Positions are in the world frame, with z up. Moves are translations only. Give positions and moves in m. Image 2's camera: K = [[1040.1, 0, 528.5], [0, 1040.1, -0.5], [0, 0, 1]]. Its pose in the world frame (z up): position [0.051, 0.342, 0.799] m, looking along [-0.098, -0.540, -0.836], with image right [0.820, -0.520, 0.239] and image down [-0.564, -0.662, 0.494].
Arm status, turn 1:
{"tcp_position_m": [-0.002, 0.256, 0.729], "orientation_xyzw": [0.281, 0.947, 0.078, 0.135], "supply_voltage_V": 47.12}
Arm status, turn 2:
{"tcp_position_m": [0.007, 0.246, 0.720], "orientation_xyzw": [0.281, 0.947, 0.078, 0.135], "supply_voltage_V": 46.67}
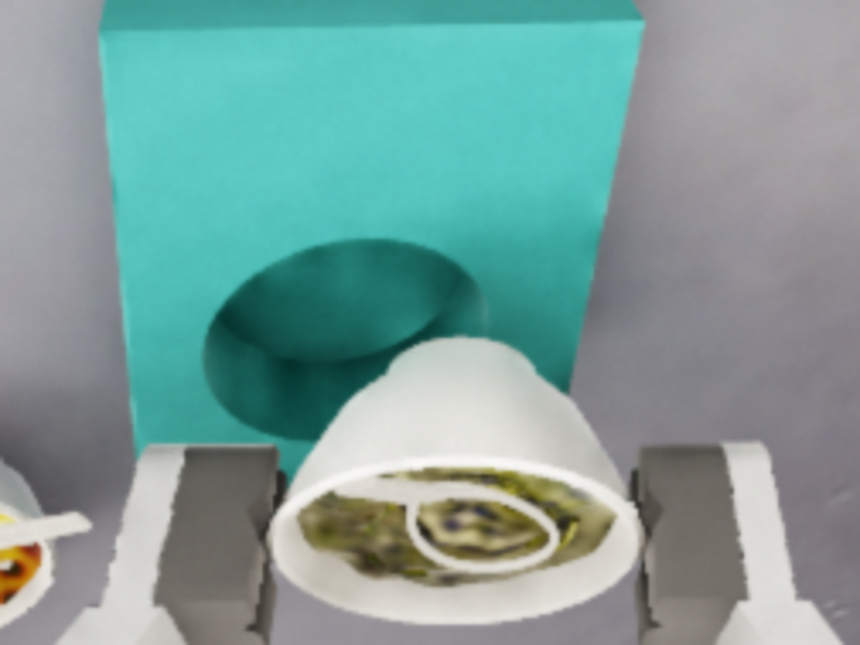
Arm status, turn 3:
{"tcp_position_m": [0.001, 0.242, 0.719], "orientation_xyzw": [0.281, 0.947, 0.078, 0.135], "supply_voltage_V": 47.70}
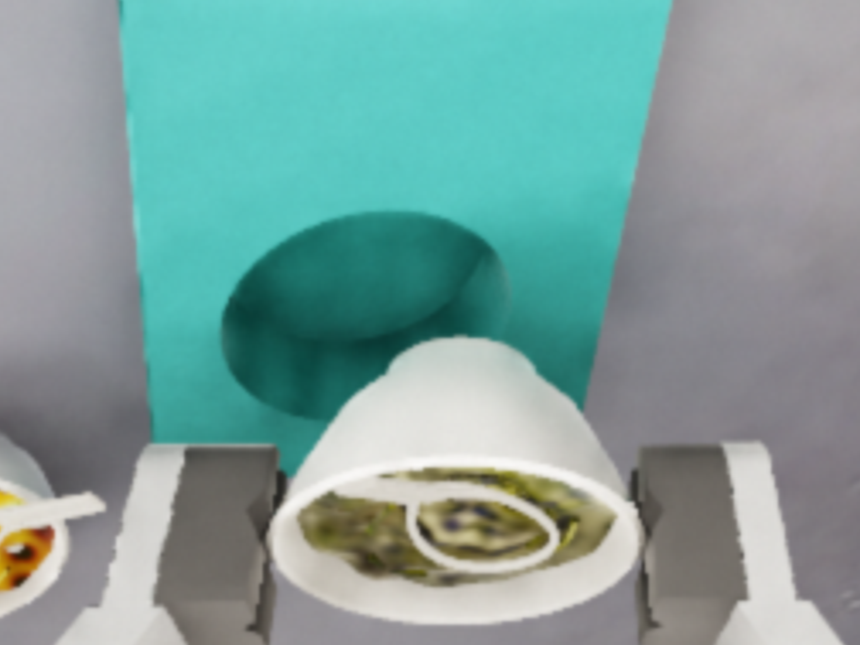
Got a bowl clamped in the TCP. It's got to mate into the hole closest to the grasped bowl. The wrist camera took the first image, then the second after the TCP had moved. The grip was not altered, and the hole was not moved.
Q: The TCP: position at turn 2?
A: [0.007, 0.246, 0.720]
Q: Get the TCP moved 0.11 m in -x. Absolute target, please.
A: [-0.109, 0.242, 0.719]
